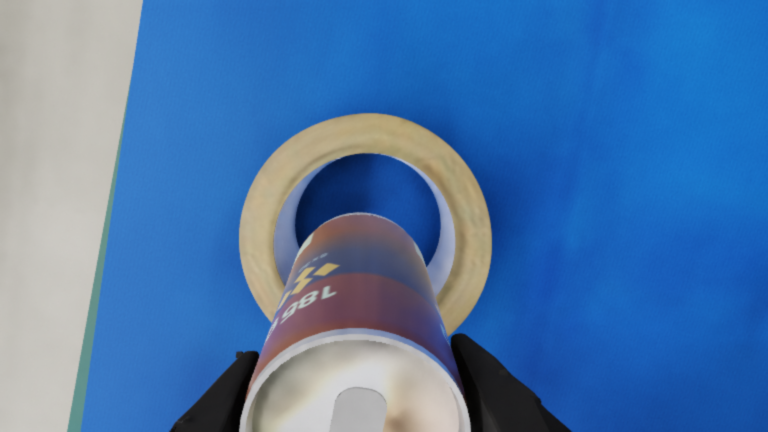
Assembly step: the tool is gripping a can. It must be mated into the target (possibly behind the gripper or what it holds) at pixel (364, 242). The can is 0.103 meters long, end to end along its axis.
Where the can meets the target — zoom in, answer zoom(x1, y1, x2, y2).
zoom(200, 42, 590, 432)
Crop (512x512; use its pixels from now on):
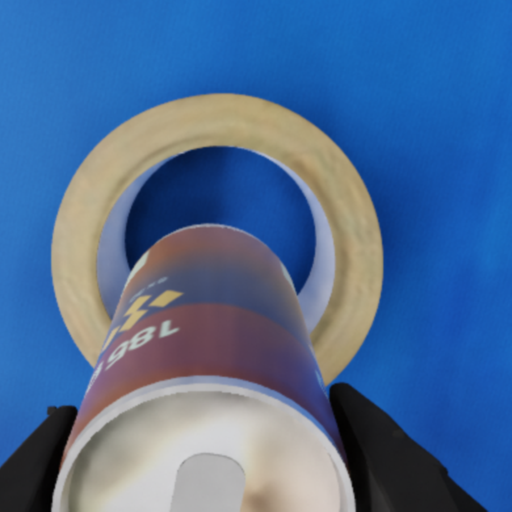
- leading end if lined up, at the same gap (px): (214, 270)
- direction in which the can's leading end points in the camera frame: [-0.03, -0.26, 0.97]
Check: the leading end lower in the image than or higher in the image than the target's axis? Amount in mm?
lower, 10.2 mm
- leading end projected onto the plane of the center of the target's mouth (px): (211, 294)
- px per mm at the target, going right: 3.1
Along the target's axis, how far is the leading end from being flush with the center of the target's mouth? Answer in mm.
Unclear from nearly end-on: probably 9 to 33 mm. A side view would settle it.
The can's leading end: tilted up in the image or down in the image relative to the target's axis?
up
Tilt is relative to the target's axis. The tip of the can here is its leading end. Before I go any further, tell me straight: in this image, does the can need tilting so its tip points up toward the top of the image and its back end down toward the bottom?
No
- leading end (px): (210, 302)
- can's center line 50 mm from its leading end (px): (208, 377)
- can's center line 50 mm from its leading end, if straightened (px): (202, 349)
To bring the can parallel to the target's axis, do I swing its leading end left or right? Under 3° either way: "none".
none
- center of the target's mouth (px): (215, 263)
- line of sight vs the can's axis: 21°
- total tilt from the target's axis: 8°
